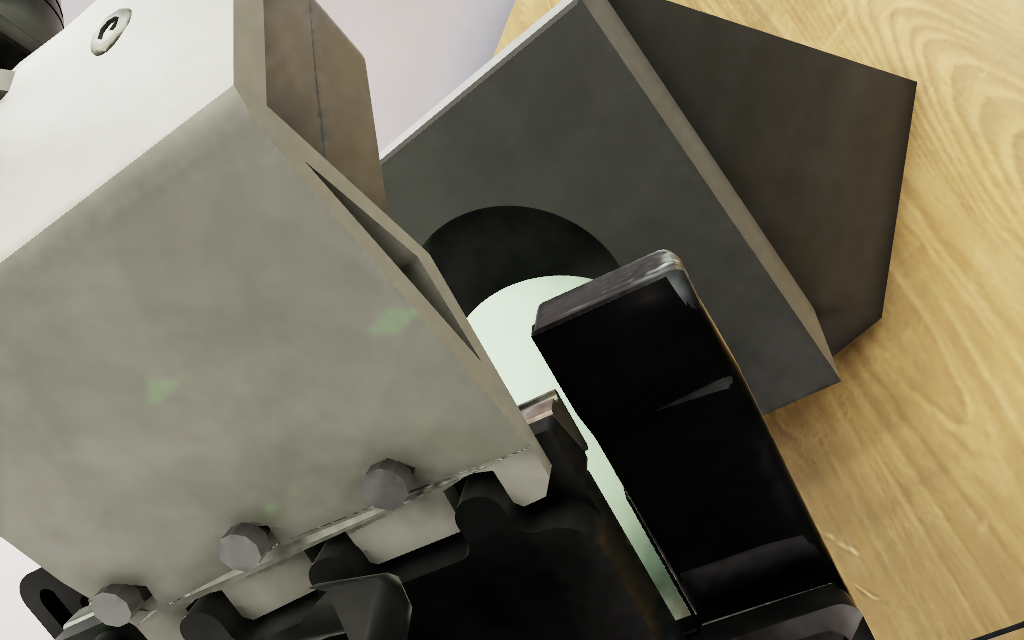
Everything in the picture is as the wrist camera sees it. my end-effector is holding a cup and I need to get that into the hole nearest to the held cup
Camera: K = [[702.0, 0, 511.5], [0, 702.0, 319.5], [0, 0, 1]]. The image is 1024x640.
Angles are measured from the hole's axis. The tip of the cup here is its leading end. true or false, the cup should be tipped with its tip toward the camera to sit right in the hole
true

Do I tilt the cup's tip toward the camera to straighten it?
Yes.

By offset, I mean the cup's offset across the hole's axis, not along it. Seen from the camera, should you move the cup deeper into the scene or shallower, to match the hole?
Shallower

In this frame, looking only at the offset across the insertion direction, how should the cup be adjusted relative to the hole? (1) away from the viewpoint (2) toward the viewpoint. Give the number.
2
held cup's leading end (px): [559, 373]
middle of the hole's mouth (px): [517, 313]
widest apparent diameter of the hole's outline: 230 px
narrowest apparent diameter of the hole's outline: 193 px
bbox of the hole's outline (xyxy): [406, 206, 633, 404]
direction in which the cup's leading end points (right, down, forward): [0.02, -0.51, 0.86]
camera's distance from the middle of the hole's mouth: 25.0 cm
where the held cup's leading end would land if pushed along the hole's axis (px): [562, 360]
